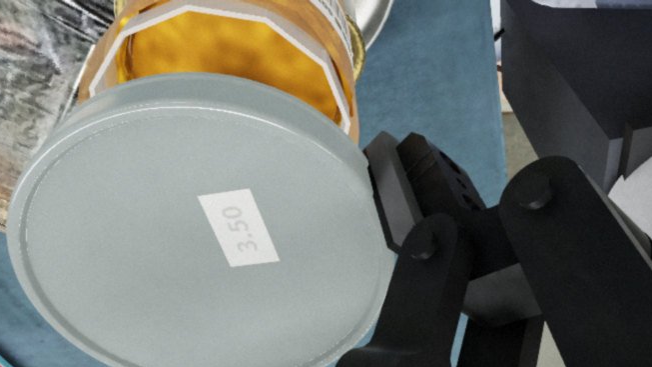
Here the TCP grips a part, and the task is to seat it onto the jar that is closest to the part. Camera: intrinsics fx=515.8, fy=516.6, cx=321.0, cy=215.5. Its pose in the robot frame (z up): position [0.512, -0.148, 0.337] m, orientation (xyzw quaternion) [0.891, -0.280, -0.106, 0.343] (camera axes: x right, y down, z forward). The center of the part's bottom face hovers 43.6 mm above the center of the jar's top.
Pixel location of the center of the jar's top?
(222, 135)
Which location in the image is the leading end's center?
(214, 241)
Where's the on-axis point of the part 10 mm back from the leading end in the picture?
(208, 269)
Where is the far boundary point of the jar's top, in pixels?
(202, 224)
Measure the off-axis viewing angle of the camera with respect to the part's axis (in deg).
40
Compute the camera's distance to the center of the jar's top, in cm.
16.1 cm
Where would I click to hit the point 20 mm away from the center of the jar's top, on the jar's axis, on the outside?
(211, 175)
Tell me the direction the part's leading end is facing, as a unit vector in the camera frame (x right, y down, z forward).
[-0.02, -0.59, 0.81]
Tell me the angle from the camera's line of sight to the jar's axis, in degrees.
35
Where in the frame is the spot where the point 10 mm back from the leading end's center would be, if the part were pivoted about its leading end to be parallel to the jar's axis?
(208, 272)
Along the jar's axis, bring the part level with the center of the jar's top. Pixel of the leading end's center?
(236, 140)
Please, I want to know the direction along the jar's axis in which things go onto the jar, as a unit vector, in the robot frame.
[0.00, 0.00, -1.00]
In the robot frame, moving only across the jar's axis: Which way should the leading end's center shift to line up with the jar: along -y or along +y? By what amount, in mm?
3.9 mm +y
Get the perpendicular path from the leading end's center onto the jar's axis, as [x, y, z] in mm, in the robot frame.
[-2.2, 3.9, 0.0]
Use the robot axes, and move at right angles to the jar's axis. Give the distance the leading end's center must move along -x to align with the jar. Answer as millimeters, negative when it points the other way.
+2.2
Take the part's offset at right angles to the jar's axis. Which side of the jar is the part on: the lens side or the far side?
the far side
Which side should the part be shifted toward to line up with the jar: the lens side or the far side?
the lens side
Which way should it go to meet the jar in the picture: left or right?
Left
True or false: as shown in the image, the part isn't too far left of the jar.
True
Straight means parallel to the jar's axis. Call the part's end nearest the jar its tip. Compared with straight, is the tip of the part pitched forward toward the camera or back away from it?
The tip is pitched back away from the camera.
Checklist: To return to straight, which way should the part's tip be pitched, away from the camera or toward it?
The tip should be pitched 6° toward the camera.
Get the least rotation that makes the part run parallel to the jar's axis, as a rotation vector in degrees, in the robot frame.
[4, -4, 0]
